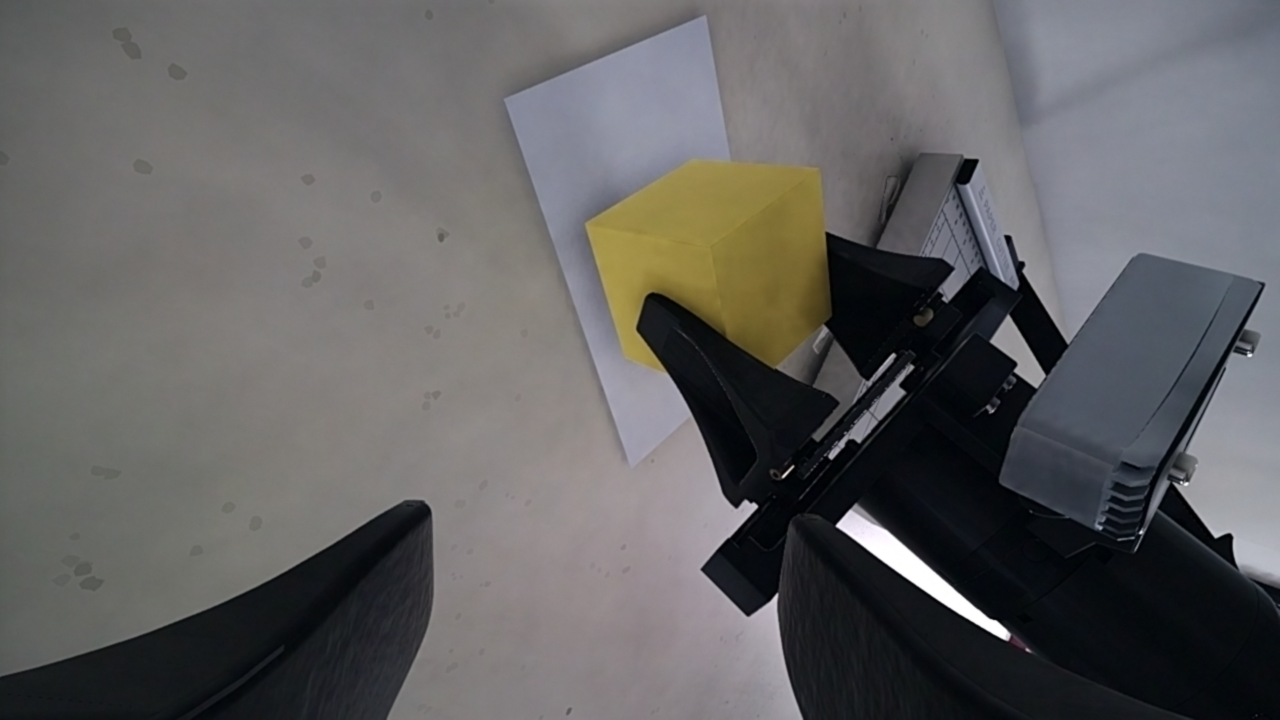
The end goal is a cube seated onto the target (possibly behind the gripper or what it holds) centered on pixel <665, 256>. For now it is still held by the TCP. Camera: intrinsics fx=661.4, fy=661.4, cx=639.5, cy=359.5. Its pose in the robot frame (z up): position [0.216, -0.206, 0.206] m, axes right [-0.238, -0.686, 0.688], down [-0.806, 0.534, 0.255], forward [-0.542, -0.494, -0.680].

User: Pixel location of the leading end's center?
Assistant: [657, 259]
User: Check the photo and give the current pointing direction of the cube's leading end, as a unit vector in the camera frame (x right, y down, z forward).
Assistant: [-0.69, -0.26, 0.67]
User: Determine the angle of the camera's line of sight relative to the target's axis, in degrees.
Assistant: 46.8°
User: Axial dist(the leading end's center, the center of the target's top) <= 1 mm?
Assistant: no
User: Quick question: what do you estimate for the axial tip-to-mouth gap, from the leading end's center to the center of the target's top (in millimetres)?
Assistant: 19.0 mm
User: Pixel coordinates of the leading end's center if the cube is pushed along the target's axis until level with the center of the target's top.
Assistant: [625, 252]
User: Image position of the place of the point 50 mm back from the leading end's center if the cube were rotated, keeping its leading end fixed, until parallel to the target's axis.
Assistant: [758, 280]
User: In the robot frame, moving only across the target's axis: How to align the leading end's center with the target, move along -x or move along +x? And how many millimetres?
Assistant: -x, 12.9 mm
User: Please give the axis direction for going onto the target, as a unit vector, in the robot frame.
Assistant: [0.00, 0.00, -1.00]
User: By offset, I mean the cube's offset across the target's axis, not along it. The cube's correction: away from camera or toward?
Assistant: Away from the camera.
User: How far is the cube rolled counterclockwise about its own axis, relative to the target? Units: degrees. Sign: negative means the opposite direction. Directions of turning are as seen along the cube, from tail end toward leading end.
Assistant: -0.1
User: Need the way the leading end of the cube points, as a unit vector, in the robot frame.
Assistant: [0.01, 0.00, -1.00]
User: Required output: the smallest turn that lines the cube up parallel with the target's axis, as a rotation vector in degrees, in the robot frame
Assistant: [0, 1, 0]
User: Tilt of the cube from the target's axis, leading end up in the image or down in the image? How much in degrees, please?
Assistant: up, 0.4°
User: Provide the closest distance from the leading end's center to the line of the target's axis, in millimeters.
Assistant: 24.6 mm
